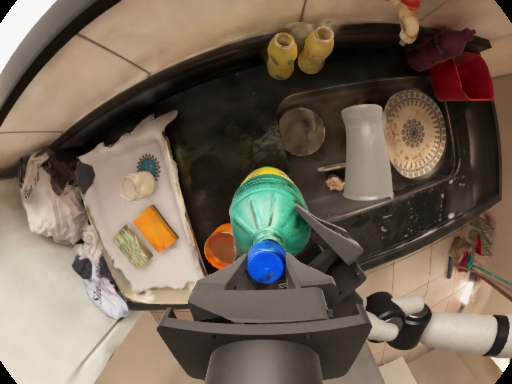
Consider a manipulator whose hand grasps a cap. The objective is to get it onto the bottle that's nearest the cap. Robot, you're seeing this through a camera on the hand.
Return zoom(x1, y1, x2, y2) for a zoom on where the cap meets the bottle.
zoom(200, 200, 300, 300)
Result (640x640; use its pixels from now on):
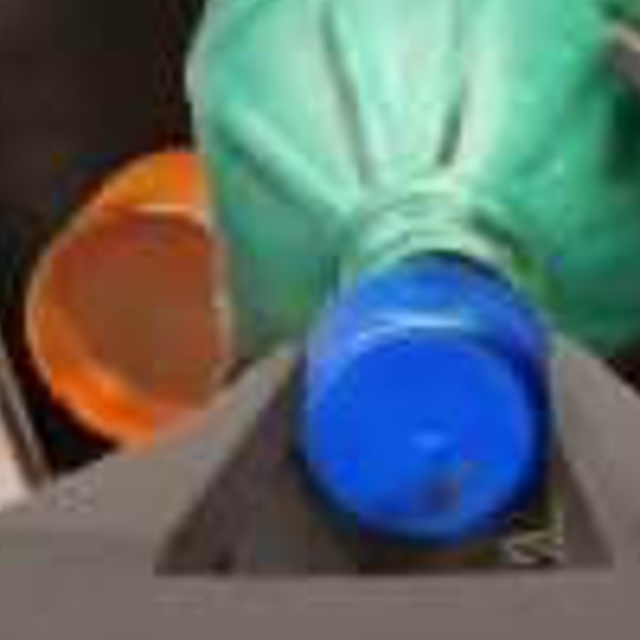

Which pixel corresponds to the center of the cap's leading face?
(427, 370)

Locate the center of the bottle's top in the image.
(441, 333)

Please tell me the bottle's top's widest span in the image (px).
193 px

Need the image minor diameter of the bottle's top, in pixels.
168 px

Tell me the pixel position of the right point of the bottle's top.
(538, 331)

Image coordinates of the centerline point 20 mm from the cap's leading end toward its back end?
(425, 433)

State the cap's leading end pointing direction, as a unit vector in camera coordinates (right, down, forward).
[0.06, -0.11, 0.99]

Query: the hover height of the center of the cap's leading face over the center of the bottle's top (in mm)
3 mm

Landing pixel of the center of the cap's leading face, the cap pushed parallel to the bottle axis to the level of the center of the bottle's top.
(427, 359)

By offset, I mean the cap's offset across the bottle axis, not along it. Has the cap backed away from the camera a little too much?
Yes

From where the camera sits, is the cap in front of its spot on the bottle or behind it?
behind

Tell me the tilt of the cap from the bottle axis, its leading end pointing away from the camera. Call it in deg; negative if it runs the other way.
5

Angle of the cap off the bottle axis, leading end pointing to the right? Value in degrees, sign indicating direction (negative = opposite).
0
